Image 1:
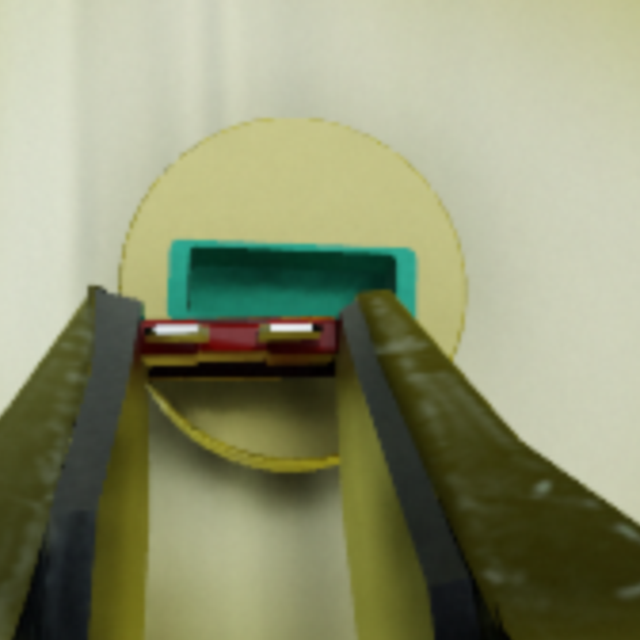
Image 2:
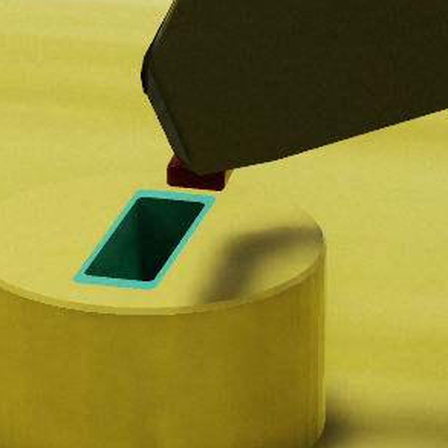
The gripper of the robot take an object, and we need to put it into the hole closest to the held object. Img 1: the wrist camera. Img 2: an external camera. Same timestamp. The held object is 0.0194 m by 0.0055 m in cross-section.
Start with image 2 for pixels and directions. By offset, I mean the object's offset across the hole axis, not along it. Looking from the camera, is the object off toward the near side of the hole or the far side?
Near side

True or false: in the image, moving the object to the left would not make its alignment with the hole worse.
True

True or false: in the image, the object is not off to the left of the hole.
True

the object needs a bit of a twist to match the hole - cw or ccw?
cw

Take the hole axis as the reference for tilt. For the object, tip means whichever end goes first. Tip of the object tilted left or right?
Left

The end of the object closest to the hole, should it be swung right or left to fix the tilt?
It should be swung right.

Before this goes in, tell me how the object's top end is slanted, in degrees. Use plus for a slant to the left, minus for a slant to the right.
-2°
